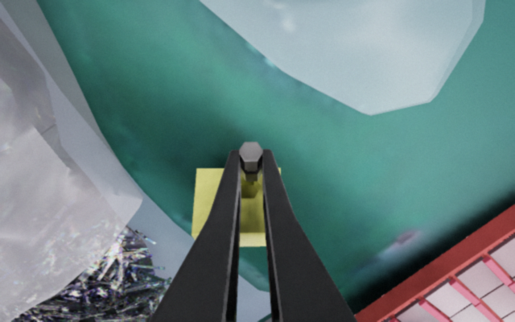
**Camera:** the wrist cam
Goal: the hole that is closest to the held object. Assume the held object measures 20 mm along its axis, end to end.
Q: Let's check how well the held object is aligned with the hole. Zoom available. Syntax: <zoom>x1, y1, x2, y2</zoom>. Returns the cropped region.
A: <zoom>210, 130, 310, 230</zoom>
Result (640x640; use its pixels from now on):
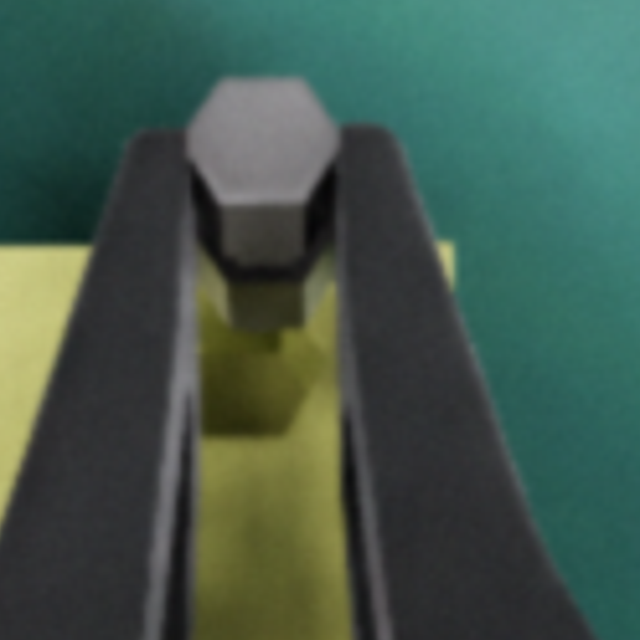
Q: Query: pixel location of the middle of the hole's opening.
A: (238, 362)
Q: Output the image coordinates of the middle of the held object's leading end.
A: (266, 276)
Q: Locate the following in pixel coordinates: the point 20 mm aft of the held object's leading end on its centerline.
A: (261, 134)
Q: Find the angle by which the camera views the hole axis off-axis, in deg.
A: 22°
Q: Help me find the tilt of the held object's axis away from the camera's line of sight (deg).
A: 25°
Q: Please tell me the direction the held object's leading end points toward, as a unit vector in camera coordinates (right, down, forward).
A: [0.00, 0.46, 0.89]
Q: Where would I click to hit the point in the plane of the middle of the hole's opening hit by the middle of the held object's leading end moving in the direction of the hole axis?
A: (267, 340)
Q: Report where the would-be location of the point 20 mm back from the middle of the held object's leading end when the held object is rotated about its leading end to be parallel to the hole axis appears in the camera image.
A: (265, 136)
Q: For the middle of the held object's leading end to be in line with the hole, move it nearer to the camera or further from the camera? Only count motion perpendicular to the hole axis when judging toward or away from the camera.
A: Nearer
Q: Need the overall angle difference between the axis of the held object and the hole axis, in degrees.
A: 1°
